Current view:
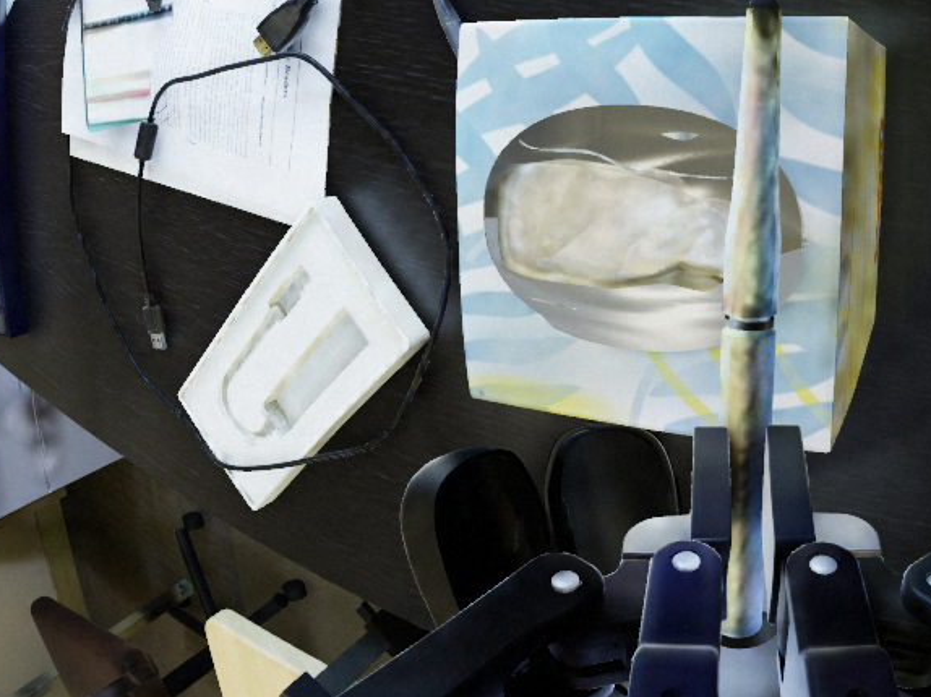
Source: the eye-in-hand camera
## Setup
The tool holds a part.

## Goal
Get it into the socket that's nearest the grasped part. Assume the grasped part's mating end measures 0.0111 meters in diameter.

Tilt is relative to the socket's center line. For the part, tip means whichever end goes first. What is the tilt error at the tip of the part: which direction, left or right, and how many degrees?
Left, 10°

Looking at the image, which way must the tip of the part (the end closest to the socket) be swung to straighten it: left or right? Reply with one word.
right

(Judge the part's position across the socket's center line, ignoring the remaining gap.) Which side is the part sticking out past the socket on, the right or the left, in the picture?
left
